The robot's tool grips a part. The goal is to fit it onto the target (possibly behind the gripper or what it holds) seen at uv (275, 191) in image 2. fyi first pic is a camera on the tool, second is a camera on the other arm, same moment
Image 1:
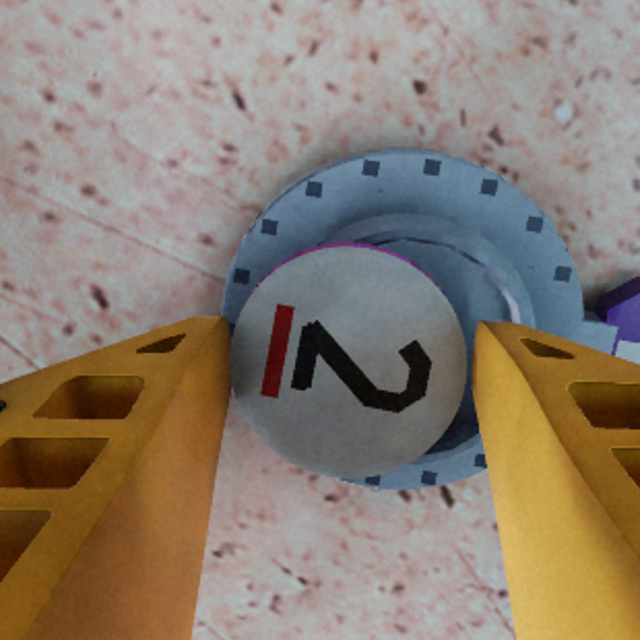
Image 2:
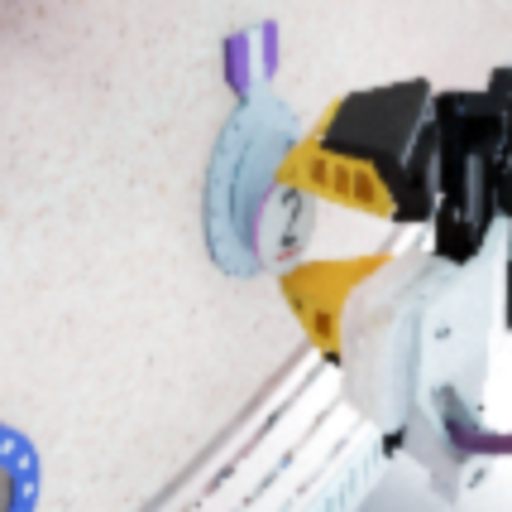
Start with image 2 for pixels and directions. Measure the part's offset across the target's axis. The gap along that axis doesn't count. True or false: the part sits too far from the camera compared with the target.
True
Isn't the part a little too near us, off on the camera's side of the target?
No
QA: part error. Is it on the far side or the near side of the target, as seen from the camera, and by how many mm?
Far side, 4 mm
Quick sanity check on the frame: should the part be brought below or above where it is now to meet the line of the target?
Above
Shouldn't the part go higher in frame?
Yes
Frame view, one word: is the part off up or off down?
down
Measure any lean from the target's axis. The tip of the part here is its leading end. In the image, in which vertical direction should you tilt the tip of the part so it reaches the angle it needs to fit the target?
Down
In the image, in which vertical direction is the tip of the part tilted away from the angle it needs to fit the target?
Up
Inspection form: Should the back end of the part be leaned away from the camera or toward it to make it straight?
The back end should be leaned 4° away from the camera.
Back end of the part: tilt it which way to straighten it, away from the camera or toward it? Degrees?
Away from the camera, 4°
